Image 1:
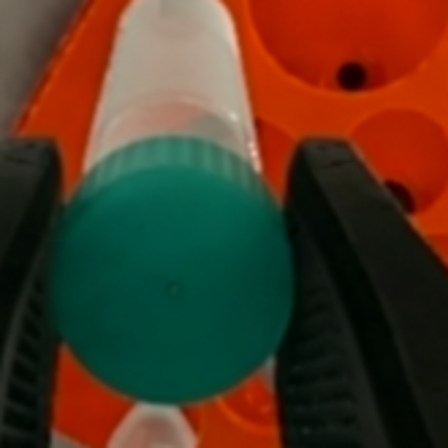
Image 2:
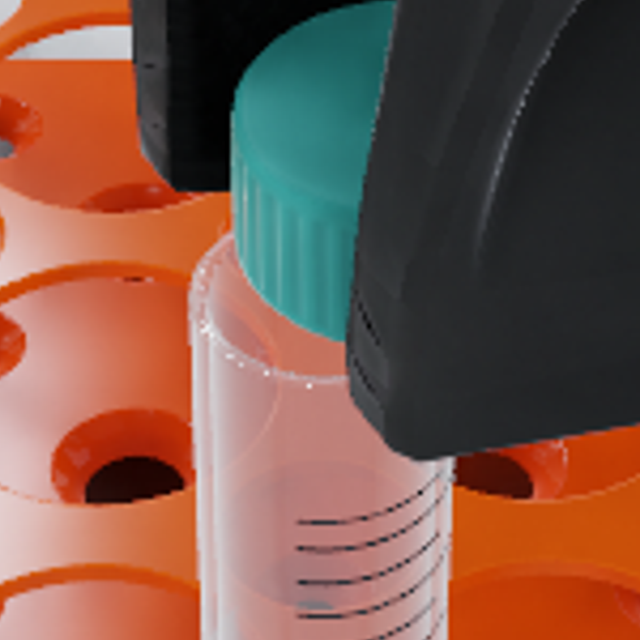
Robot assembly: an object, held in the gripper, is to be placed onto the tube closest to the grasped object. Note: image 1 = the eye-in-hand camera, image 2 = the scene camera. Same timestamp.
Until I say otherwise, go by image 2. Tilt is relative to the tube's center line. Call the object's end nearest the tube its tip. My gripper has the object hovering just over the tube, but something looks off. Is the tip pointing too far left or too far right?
Too far right.
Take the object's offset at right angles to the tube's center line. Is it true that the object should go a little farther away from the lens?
No
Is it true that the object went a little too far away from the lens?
Yes
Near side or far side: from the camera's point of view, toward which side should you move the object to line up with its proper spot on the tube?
Near side
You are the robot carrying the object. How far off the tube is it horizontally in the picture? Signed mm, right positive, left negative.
+5.0 mm
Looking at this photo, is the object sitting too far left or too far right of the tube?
It's sitting too far right.
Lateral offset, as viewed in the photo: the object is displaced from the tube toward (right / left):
Right
